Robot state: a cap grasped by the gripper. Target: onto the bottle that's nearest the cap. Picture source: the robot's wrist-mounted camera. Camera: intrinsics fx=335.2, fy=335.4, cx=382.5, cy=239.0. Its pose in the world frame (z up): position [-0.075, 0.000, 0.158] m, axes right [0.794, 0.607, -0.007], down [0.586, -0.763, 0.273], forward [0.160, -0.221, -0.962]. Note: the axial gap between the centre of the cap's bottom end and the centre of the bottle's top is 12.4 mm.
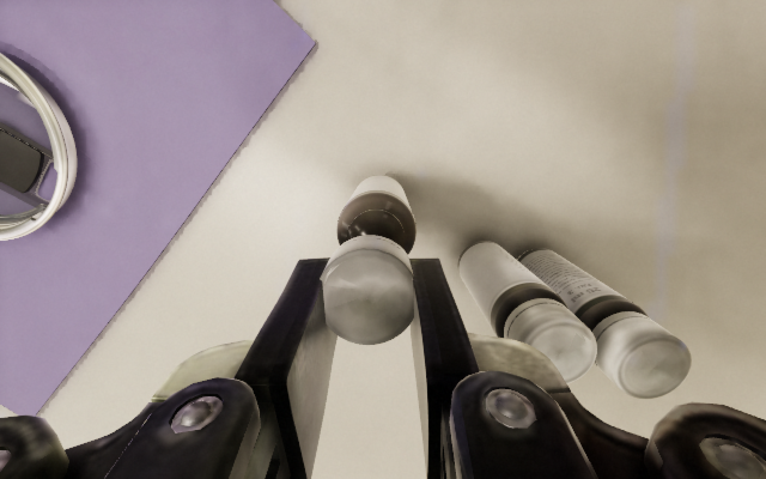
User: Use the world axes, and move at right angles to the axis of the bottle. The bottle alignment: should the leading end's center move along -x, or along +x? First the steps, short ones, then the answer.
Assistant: Move right ≈ 0.4 mm, along [0.86, 0.52, 0.00]
Move farther from the camera ≈ -5.7 mm, along [0.52, -0.86, 0.00]
x: 0.4 × 0.86 + -5.7 × 0.52 = -2.6 mm
Answer: -x
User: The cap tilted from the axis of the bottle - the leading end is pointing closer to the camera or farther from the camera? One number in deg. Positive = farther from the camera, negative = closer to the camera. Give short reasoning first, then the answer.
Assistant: If it were straight, the cap would be seen about 23° from end-on
It's seen about 19° from end-on
Its back end leans 23 - 19 = 4° closer to the camera, so its leading end points farther from the camera
Answer: +4
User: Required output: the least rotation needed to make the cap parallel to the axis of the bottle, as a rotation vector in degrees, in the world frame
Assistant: [3, 2, 0]
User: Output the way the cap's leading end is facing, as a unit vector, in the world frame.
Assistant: [0.03, -0.05, -1.00]
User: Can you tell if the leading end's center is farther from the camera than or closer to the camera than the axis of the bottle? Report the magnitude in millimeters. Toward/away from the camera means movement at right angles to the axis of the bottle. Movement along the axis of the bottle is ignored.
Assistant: 5.7 mm farther
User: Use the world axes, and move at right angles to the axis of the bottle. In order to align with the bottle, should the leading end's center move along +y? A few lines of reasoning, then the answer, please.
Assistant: Move right ≈ 0.4 mm, along [0.86, 0.52, 0.00]
Move farther from the camera ≈ -5.7 mm, along [0.52, -0.86, 0.00]
y: 0.4 × 0.52 + -5.7 × -0.86 = 5.1 mm
Answer: Yes
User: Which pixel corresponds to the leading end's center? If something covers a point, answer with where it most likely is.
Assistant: (370, 278)
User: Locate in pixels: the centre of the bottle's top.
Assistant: (375, 241)
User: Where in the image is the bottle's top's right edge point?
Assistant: (405, 244)
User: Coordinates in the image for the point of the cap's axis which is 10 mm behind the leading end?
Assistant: (368, 293)
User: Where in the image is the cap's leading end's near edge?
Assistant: (374, 234)
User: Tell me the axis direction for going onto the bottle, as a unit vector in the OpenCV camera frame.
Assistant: [0.01, -0.27, 0.96]
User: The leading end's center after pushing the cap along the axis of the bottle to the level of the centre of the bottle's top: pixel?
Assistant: (372, 260)
